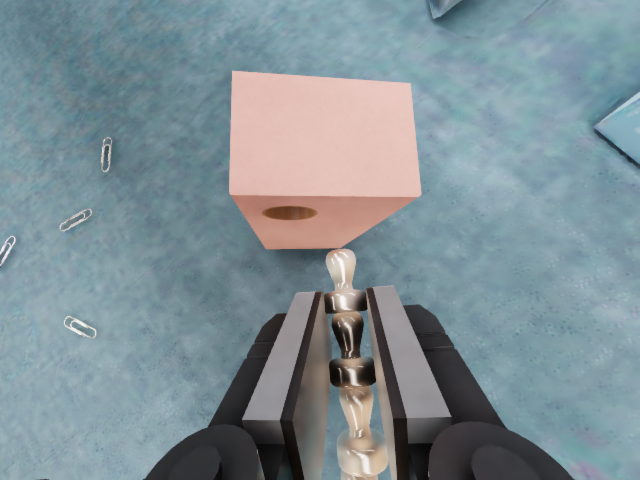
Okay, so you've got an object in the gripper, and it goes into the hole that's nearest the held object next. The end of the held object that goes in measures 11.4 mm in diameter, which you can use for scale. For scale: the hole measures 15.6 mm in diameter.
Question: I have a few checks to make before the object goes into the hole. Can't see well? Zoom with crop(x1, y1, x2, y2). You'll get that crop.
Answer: crop(230, 150, 480, 400)
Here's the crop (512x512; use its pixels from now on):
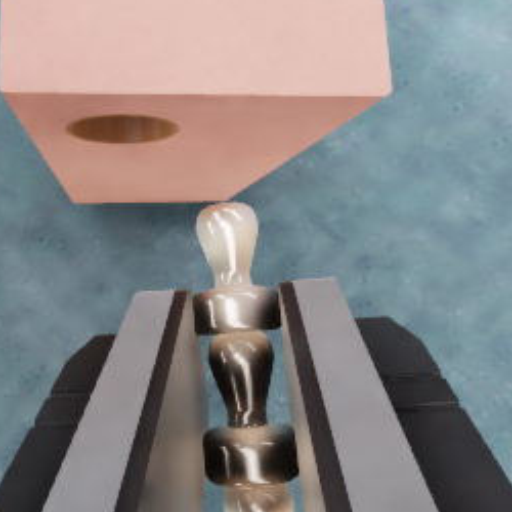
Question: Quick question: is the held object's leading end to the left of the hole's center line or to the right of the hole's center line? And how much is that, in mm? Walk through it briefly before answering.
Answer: Leading end at (224, 206), hole at (122, 130)
Gap along the axis ≈ 12.6 mm
Pushed straight in, it lands at (220, 116)
Its miss has a component of 98.1 px to the right
Scale that way ≈ 6.89 px/mm
Offset = 98.1 / 6.89 = 14.2 mm
=> Right, 14.2 mm
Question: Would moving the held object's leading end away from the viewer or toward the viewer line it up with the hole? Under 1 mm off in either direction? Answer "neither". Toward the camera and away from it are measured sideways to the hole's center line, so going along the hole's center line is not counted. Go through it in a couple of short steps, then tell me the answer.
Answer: Leading end at (224, 206), hole at (122, 130)
Gap along the axis ≈ 12.6 mm
Pushed straight in, it lands at (220, 116)
Its miss has a component of 11.9 px toward the viewer
Scale that way ≈ 1.88 px/mm
Offset = 11.9 / 1.88 = 6.3 mm
=> Away
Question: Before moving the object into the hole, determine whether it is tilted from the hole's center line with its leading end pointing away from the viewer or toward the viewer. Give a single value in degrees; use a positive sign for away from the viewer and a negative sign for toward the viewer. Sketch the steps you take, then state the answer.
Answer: Leading end at (224, 206)
30 mm back along its center line: (250, 448)
If it were straight, that would be at (235, 441)
The difference has a component of 9.5 px toward the viewer
At about 2.87 px/mm, that's 9.5 / 2.87 = 3.3 mm
Its tail end leans asin(3.3 / 30) = 6° that way, so its leading end points away from the viewer
=> 6
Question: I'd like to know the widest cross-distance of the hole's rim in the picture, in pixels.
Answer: 105 px
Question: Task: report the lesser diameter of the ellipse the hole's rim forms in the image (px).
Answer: 27 px
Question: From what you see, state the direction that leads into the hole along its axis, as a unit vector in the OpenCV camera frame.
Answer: [-0.03, -0.99, 0.16]
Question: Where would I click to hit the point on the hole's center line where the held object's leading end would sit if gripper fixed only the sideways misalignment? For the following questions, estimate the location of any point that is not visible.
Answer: (123, 214)
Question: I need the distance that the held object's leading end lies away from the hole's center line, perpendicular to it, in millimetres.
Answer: 15.6 mm
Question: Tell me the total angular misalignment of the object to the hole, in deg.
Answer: 7 degrees
